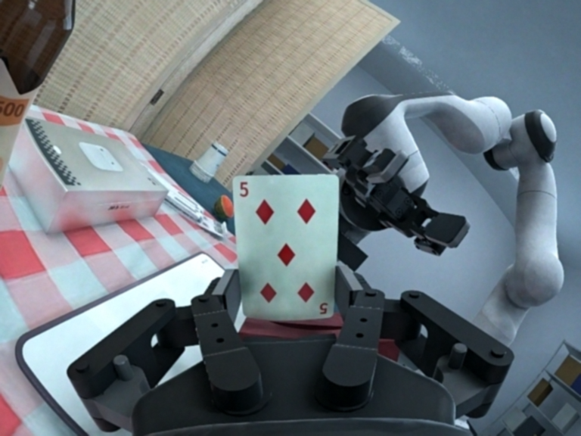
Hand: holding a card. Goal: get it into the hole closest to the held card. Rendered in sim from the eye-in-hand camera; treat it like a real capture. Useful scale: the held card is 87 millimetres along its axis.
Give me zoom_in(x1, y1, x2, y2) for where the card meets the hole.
zoom_in(170, 80, 460, 370)
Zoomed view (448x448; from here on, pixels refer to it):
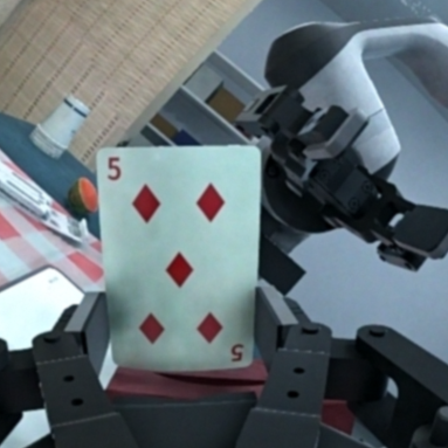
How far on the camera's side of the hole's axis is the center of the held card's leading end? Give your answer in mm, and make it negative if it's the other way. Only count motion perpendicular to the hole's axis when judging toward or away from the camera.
5
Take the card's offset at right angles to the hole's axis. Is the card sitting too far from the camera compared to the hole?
No
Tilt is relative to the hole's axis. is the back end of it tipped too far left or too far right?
left
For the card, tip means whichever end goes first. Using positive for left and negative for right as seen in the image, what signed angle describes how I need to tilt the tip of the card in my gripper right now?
4°
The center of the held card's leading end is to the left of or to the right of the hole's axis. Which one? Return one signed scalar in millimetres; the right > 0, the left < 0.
-19
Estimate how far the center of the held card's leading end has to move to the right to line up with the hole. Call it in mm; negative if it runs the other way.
19
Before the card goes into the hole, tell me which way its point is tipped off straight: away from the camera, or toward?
Away
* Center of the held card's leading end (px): (181, 369)
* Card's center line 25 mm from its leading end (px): (180, 314)
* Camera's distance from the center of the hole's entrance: 17.5 cm
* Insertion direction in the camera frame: [-0.08, 1.00, -0.01]
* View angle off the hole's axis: 68°
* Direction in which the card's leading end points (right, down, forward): [0.01, 0.97, 0.23]
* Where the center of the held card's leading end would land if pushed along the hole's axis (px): (180, 382)
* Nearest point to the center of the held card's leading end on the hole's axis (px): (229, 369)
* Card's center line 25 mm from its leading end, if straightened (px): (186, 309)
